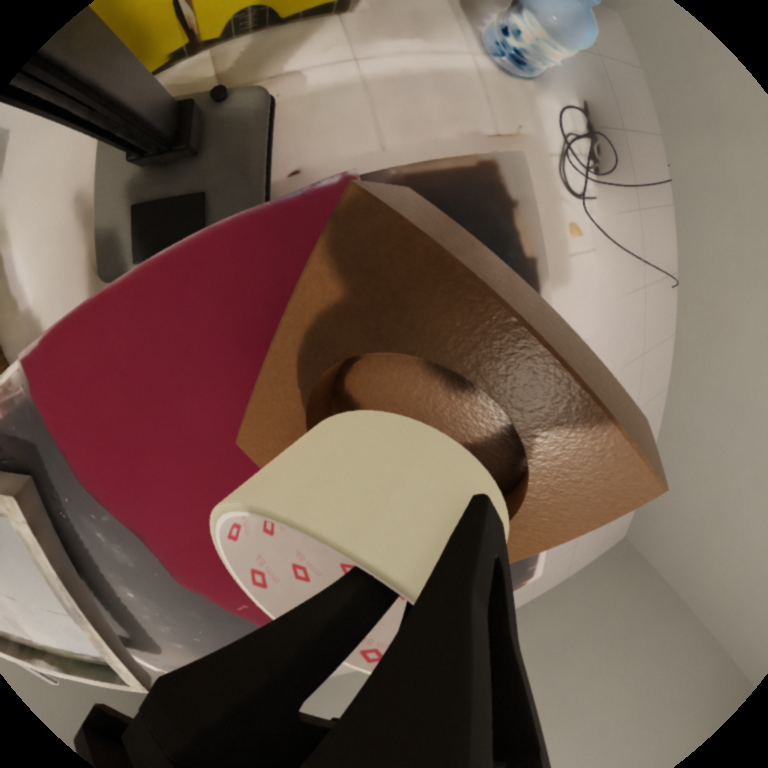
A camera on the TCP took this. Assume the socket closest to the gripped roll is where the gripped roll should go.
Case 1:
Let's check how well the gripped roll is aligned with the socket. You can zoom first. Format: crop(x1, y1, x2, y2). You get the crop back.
crop(220, 310, 630, 720)
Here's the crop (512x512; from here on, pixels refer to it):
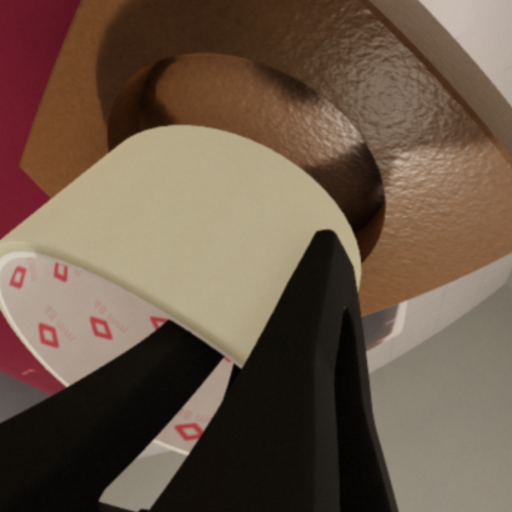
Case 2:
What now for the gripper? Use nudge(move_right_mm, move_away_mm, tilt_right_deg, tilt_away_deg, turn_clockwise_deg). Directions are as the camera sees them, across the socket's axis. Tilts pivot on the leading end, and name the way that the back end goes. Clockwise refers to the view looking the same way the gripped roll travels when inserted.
nudge(-5.1, -11.7, 1, 6, 0)
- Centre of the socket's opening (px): (231, 194)
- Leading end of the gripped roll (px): (215, 254)
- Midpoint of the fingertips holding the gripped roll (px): (305, 251)
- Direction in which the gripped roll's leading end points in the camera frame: [0.42, -0.36, 0.83]
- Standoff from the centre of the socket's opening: 13.1 mm
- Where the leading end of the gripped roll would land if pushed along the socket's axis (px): (232, 224)
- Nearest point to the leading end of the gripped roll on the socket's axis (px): (212, 224)
